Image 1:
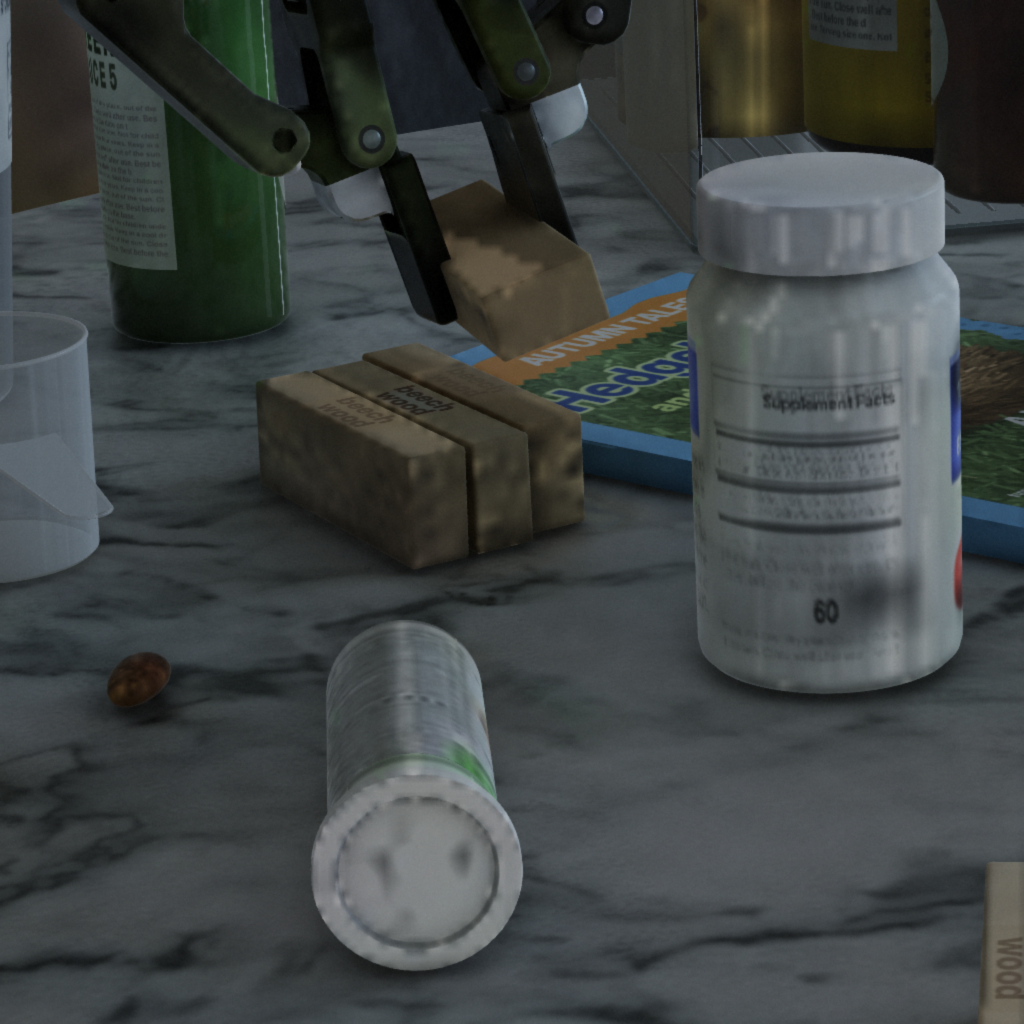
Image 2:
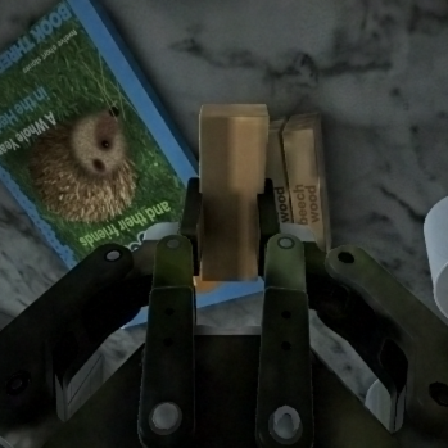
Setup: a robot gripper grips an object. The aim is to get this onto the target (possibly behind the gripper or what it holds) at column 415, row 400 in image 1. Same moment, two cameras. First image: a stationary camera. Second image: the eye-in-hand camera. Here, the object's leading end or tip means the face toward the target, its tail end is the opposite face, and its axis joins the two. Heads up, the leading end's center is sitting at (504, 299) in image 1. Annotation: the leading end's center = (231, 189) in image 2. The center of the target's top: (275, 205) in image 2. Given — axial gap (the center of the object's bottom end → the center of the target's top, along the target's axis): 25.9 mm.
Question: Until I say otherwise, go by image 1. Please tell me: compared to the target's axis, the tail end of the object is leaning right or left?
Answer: Left

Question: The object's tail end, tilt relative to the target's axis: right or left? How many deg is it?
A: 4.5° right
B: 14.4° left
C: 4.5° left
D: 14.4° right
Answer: B

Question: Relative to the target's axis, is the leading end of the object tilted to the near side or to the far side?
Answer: Far side

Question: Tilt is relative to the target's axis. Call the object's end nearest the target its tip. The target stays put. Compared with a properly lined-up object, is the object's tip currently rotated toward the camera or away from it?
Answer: The tip is rotated 4.5° away from the camera.

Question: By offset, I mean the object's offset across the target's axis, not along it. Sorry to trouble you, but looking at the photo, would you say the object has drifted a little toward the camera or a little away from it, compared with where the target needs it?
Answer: toward

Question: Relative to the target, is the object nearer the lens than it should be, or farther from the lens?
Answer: Nearer

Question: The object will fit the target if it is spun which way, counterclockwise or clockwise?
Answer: counterclockwise

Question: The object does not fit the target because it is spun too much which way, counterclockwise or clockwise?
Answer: clockwise
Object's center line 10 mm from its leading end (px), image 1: (490, 258)
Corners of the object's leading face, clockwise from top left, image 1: (404, 280), (504, 239), (613, 320), (504, 365)
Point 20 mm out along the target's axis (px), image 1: (410, 313)
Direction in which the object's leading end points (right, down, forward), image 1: [0.29, 0.88, 0.38]
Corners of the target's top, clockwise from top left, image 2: (247, 136), (279, 132), (300, 267), (272, 267)
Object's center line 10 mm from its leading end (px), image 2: (231, 201)
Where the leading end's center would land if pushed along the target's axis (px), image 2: (245, 165)
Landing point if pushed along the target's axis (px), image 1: (510, 413)
